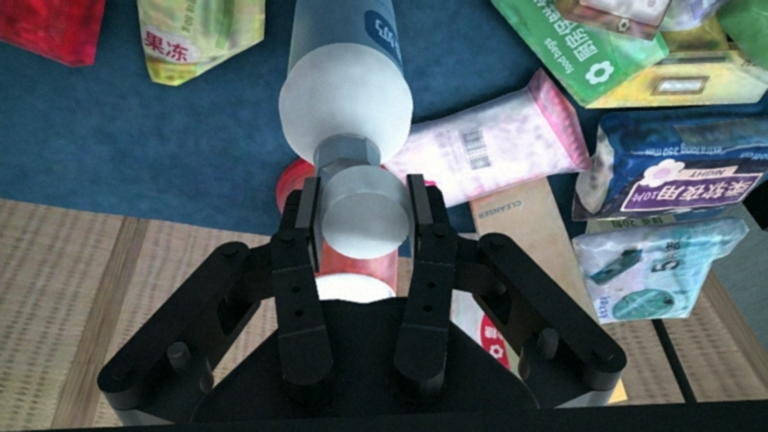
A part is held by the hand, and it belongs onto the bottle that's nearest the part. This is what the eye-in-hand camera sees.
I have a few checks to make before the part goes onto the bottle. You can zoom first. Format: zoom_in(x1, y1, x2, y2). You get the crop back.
zoom_in(280, 100, 460, 280)
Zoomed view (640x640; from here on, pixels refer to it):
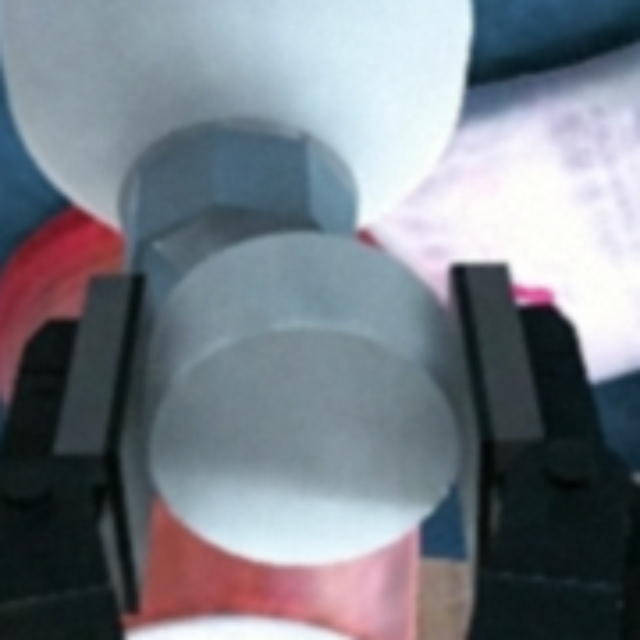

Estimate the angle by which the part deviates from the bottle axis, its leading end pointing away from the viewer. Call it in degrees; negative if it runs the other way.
12

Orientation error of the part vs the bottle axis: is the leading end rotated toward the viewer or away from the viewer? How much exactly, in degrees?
12° away

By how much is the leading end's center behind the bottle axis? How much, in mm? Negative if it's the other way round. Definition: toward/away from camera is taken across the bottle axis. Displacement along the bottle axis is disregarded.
-4

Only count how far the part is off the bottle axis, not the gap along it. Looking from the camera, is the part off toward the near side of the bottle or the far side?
Near side

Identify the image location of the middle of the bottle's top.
[241, 289]

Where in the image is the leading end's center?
[301, 360]

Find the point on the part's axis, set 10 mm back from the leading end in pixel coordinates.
[303, 413]
